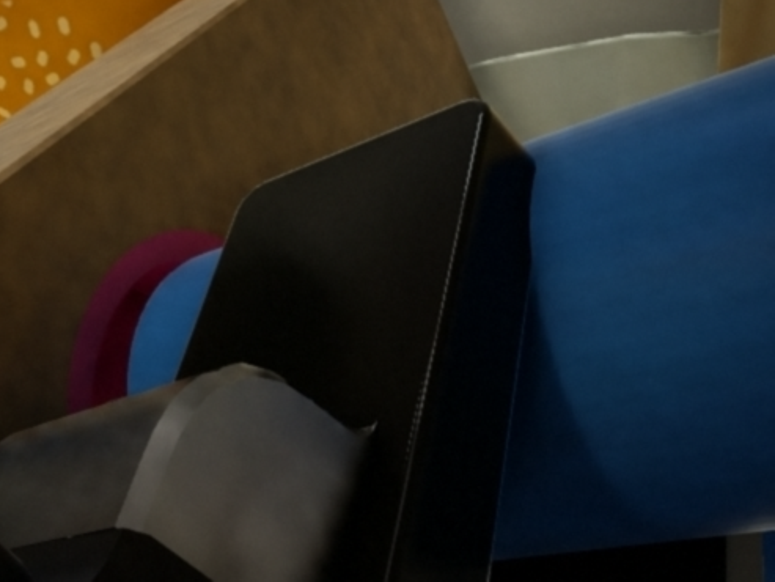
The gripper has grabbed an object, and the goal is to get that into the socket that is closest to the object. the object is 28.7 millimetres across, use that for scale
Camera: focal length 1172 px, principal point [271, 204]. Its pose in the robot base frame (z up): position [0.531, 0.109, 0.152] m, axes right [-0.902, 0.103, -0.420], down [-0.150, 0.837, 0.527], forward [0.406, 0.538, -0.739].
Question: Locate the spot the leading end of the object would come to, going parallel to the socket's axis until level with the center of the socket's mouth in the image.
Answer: [196, 420]

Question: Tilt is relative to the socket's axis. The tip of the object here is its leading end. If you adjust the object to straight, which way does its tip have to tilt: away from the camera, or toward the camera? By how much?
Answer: Toward the camera, 2 degrees

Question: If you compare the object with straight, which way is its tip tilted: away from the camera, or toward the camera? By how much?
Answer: Away from the camera, 2 degrees

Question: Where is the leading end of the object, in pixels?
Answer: [242, 414]

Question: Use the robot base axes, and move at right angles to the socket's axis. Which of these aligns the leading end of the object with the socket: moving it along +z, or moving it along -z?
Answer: -z

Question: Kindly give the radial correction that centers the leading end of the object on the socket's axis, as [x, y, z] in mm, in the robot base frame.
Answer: [-0.5, 1.2, -1.8]

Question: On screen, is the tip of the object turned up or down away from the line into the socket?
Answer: down

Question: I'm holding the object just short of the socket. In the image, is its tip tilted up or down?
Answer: Down

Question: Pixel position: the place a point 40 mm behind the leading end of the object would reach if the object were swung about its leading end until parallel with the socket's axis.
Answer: [697, 357]

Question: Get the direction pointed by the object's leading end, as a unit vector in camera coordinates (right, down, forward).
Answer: [-0.76, 0.28, 0.59]

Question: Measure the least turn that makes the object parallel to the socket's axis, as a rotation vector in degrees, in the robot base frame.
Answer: [-1, 1, -4]

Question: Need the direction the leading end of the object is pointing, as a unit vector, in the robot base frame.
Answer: [0.88, 0.47, 0.02]

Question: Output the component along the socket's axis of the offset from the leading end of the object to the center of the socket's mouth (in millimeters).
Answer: 5.5 mm

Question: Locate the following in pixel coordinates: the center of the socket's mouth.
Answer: [212, 418]

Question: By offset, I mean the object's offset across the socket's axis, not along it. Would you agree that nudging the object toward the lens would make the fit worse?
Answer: Yes

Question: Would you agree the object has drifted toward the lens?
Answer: Yes
